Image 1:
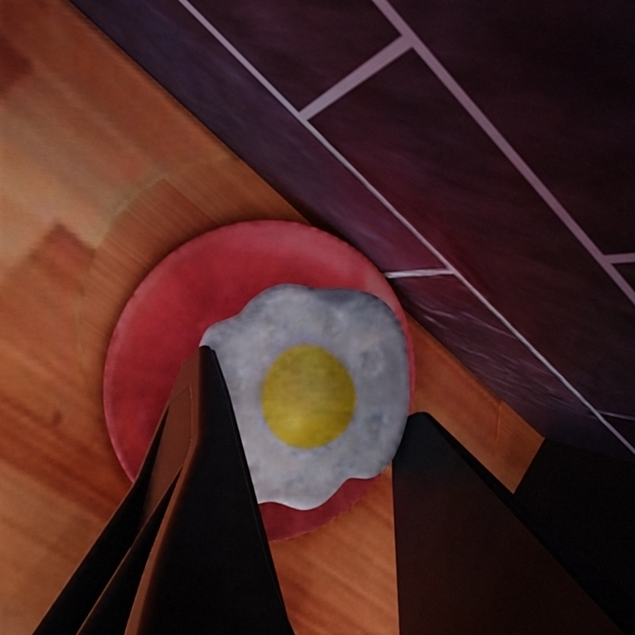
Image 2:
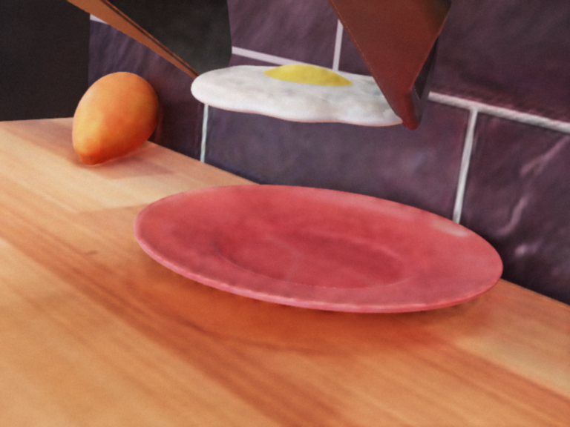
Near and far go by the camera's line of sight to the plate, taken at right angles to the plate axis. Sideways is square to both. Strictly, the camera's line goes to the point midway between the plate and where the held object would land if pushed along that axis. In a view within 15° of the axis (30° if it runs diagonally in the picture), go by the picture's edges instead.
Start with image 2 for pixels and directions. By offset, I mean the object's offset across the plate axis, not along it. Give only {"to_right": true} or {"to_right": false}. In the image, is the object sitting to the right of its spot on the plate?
{"to_right": false}
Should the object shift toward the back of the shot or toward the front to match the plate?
Toward the front
